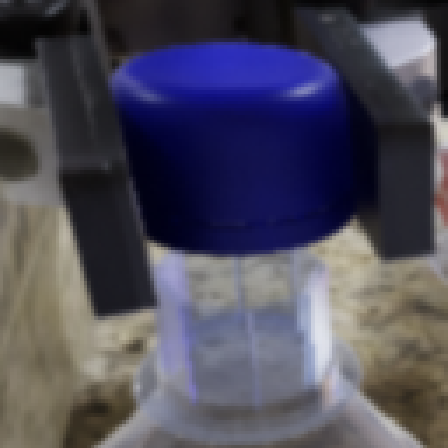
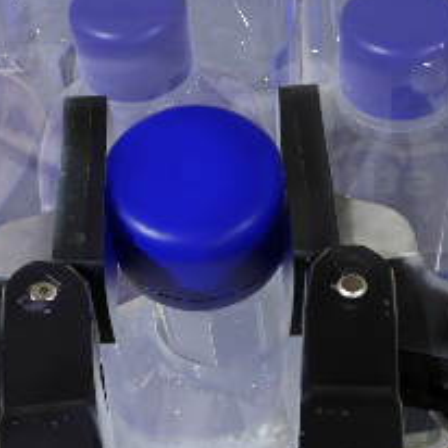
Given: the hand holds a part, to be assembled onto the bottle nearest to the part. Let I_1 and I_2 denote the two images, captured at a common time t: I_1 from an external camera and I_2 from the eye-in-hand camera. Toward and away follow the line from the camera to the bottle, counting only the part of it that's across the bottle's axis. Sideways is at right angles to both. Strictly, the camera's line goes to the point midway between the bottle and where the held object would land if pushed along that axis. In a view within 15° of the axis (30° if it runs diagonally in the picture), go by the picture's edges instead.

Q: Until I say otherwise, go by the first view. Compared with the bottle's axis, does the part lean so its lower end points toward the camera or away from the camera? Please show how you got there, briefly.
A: Lower end at (247, 213)
20 mm back along its center line: (228, 69)
If it were straight, that would be at (233, 74)
The difference has a component of 5.3 px away from the camera
At about 2.85 px/mm, that's 5.3 / 2.85 = 1.9 mm
Its rear end leans asin(1.9 / 20) = 5° that way, so its lower end points toward the camera
Answer: Toward
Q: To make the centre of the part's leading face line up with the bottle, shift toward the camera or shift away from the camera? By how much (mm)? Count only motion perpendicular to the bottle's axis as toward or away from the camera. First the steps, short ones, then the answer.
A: The first view: lower end at (247, 213), bottle at (240, 269)
The second view: lower end at (200, 235), bottle at (215, 264)
Let g be the gap along the axis, d the offset away from the first view's camera, and s the offset to the right in the first view
s ≈ 1.7 mm
In the first view it looks 7.8 mm out along the axis: 0.86 g + 0.5 d = 7.8
In the second view it looks 5.2 mm out along the axis: 0.57 g - 0.8 d + 0.19 s = 5.2
Solving: g = 8.9 mm, d = 0.3 mm
Answer: 0.3 mm toward
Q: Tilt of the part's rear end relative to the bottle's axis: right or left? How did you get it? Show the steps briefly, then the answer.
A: Lower end at (247, 213)
20 mm back along its center line: (228, 69)
If it were straight, that would be at (233, 74)
The difference has a component of 5.0 px left
At about 8.35 px/mm, that's 5.0 / 8.35 = 0.6 mm
Its rear end leans asin(0.6 / 20) = 2° that way, so its lower end points right
Answer: Left
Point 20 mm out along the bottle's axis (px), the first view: (226, 139)
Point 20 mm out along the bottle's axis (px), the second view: (204, 195)
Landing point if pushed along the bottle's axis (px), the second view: (205, 265)
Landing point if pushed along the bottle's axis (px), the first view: (252, 268)
